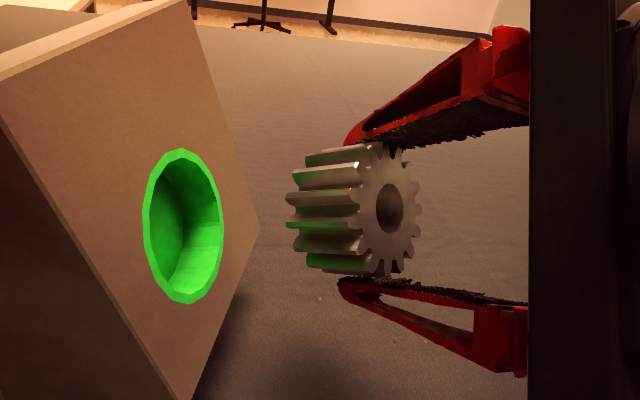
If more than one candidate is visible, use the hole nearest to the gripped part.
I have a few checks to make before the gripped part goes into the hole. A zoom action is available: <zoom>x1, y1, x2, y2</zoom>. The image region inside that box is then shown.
<zoom>40, 40, 400, 400</zoom>
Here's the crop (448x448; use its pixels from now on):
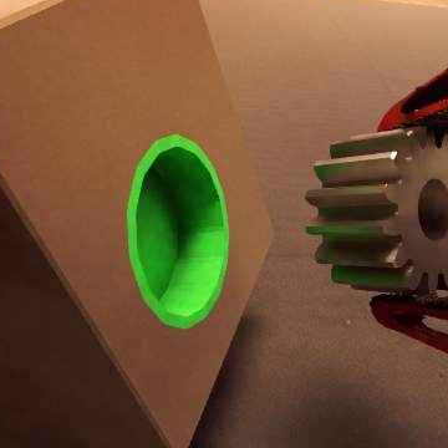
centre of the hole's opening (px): [186, 230]
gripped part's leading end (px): [358, 212]
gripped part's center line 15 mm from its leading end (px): [401, 211]
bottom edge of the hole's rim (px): [192, 315]
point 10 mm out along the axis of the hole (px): [222, 228]
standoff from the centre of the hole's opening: 41 mm
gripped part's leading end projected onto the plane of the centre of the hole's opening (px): [221, 222]

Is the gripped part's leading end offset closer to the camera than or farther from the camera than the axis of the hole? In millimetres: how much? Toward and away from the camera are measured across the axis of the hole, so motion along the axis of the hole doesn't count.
21 mm farther

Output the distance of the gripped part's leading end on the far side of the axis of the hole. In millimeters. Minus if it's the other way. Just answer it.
21

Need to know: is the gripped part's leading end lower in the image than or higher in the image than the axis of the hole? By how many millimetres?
2 mm higher

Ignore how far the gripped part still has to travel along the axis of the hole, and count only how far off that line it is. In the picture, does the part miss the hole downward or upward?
It misses upward in the picture.

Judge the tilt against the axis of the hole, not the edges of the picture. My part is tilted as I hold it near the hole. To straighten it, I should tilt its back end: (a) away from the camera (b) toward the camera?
a

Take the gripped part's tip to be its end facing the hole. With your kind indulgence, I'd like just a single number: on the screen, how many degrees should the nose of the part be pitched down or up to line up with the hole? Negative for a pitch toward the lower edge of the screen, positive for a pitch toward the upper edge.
-2°
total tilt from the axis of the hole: 29°
